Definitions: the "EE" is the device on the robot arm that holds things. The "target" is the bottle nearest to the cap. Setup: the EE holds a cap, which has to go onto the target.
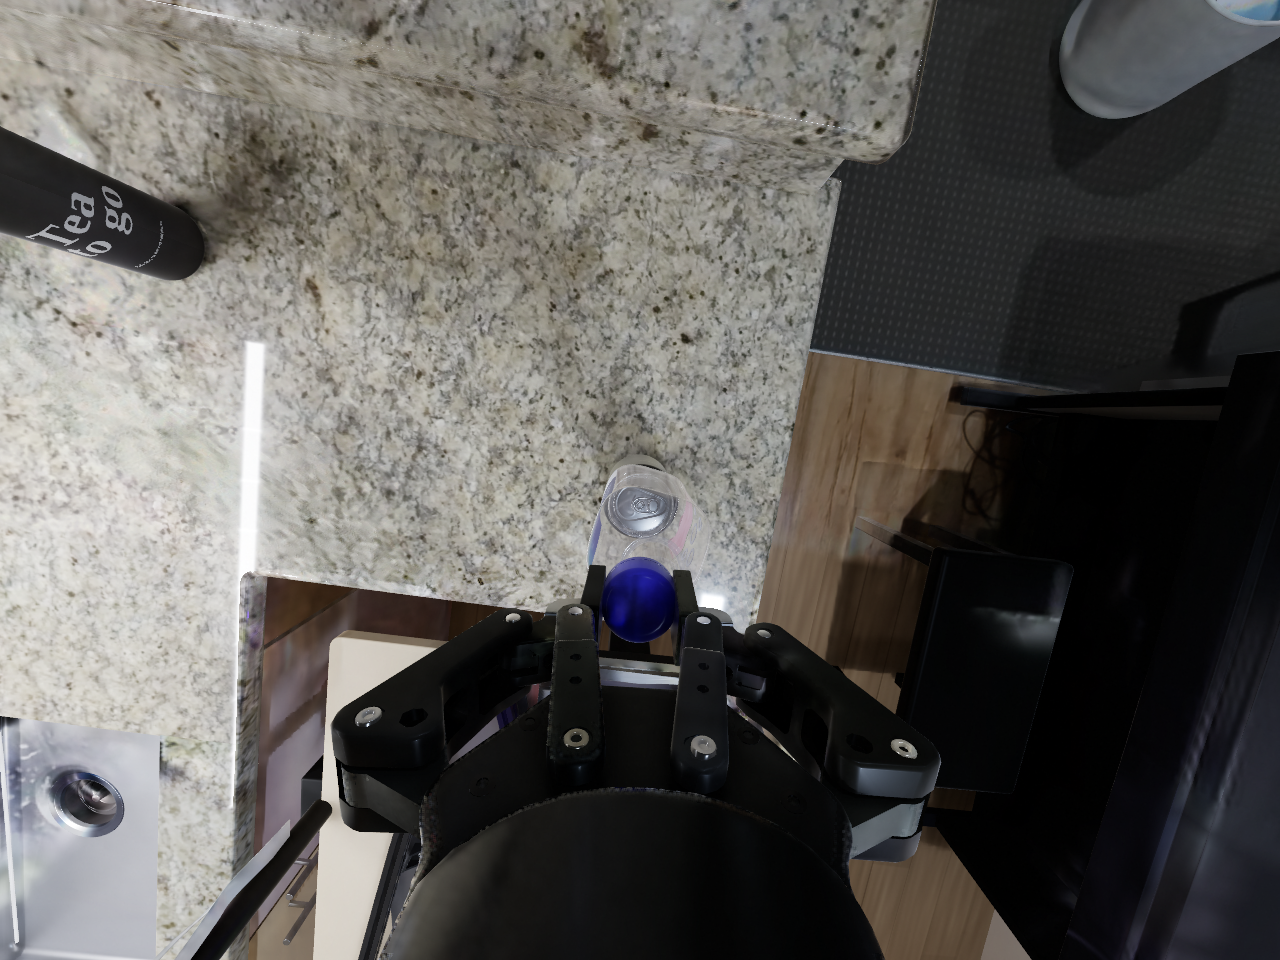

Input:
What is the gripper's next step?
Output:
Swing the cap's tail end 4° away from the camera, pivoting on its leading end. Move the cap 7 mm right. Then slide it straight on.
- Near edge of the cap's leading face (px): [635, 556]
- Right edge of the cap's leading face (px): [675, 588]
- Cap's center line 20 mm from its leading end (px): [639, 608]
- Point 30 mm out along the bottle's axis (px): [658, 612]
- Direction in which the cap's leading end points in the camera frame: [0.00, -0.08, 1.00]
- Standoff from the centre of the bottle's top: 10 mm
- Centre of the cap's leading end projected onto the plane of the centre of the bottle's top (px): [638, 583]
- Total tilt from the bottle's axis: 4°
